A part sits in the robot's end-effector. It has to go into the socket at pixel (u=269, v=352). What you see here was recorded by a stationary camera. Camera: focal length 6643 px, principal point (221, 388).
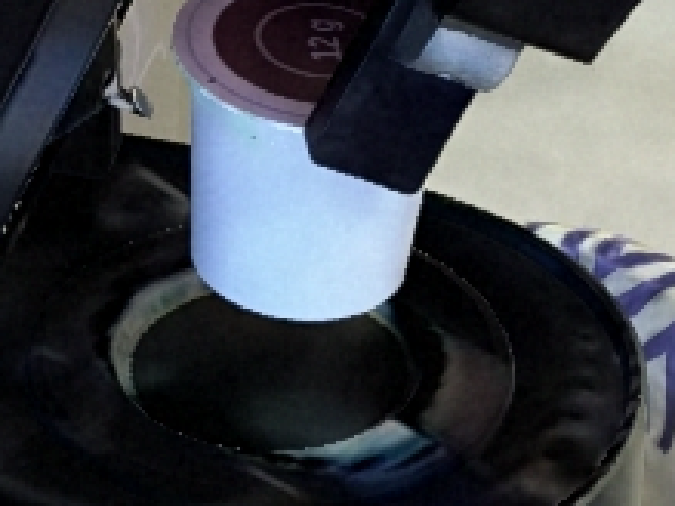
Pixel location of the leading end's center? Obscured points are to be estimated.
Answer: (297, 261)
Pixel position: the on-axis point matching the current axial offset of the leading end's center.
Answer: (271, 261)
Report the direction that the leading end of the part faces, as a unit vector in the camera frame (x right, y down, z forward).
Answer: [-0.09, 0.81, 0.58]
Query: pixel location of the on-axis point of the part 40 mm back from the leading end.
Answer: (320, 65)
